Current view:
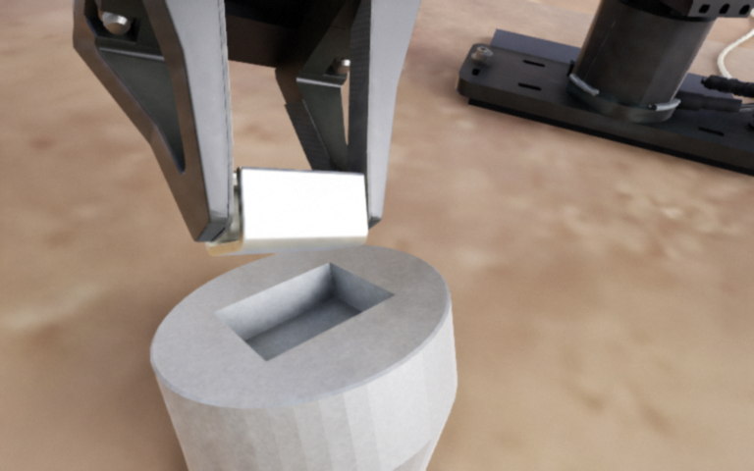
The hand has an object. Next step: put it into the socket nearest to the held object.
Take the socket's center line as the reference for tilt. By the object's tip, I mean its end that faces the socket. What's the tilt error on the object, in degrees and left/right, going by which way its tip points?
8° left
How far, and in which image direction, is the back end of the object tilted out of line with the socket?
8° to the right
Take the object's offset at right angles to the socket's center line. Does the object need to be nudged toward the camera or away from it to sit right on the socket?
Away from it
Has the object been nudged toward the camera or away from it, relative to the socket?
Toward it
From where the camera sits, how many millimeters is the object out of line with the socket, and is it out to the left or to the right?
1.2 mm, to the left
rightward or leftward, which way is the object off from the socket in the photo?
leftward
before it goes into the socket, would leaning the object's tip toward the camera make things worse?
yes
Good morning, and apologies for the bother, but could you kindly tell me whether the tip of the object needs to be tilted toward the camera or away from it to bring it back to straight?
Away
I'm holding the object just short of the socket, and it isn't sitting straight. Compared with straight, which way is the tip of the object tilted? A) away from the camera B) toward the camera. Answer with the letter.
B
